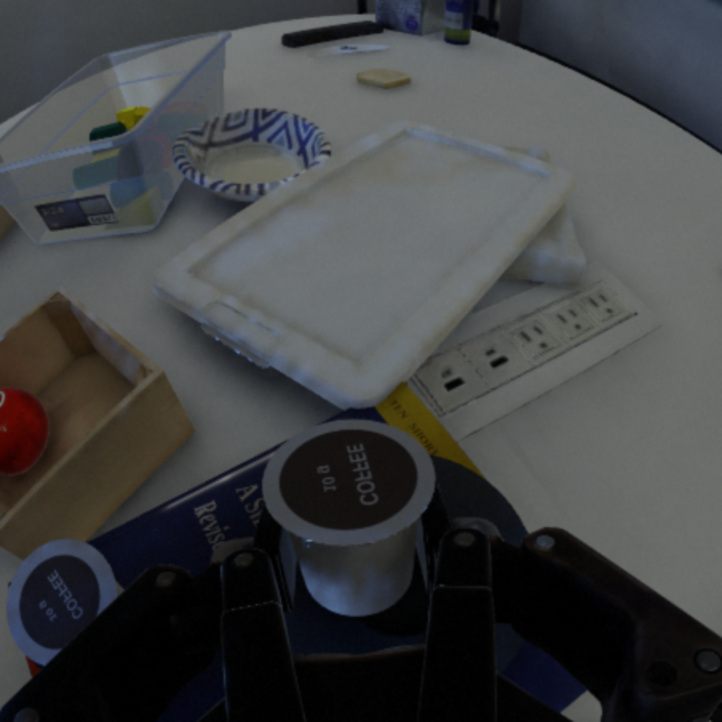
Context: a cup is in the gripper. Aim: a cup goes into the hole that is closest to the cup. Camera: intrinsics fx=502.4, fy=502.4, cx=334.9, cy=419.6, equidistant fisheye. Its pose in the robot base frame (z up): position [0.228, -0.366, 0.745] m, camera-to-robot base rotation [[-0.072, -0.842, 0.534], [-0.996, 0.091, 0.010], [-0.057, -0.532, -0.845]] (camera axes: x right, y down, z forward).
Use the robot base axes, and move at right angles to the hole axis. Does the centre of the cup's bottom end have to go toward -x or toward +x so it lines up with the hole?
-x
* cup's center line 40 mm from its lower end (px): (349, 491)
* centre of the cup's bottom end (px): (358, 569)
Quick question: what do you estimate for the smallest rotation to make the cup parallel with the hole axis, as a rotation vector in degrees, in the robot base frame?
[1, -19, 0]
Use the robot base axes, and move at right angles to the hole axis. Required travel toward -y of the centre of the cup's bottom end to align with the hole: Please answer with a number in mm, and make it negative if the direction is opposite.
15
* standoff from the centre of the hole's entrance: 7 mm
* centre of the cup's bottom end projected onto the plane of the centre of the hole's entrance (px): (358, 574)
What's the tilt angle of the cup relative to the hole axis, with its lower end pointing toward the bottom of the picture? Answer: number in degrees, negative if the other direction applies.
19
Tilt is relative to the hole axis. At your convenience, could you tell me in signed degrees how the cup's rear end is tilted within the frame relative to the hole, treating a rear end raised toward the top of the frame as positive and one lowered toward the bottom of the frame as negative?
+19°
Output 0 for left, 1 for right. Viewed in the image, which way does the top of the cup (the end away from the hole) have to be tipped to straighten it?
1
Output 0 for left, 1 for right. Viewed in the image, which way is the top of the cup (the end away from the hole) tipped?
0
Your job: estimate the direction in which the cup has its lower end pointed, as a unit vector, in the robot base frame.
[-0.32, -0.02, -0.95]
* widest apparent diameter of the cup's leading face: 108 px
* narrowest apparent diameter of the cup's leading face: 89 px
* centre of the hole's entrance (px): (402, 574)
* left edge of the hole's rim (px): (338, 576)
